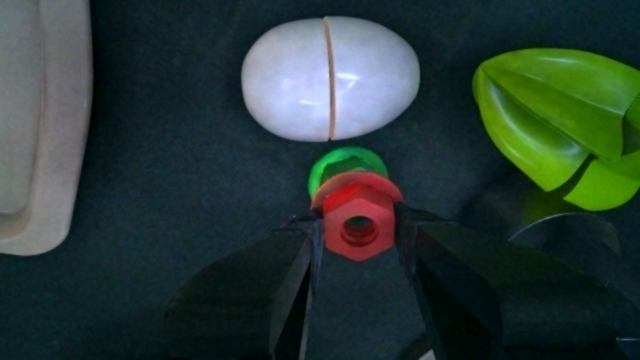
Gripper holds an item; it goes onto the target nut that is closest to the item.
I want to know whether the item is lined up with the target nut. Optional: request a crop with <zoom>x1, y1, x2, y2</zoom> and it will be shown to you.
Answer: <zoom>260, 130, 410, 280</zoom>
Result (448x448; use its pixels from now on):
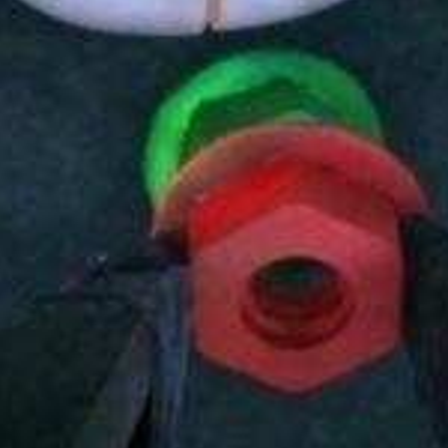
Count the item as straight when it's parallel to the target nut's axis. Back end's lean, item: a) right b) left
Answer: b
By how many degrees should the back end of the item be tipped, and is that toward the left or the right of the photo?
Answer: 7°, toward the right.
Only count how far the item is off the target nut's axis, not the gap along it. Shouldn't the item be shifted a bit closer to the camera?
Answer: No
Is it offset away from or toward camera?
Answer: Toward
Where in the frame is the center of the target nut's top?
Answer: [277, 203]
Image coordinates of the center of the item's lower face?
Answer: [290, 239]
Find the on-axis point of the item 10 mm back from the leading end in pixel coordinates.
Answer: [295, 288]
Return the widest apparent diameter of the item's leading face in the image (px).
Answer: 280
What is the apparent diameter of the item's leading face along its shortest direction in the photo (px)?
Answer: 232
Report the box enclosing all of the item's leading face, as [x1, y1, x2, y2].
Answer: [150, 117, 431, 349]
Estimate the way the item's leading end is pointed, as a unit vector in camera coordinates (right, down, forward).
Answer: [0.02, -0.50, 0.87]
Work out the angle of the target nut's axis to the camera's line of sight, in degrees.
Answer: 32
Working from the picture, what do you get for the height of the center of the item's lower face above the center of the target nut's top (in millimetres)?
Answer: 12
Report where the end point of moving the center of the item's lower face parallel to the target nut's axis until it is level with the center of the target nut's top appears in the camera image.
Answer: [274, 191]
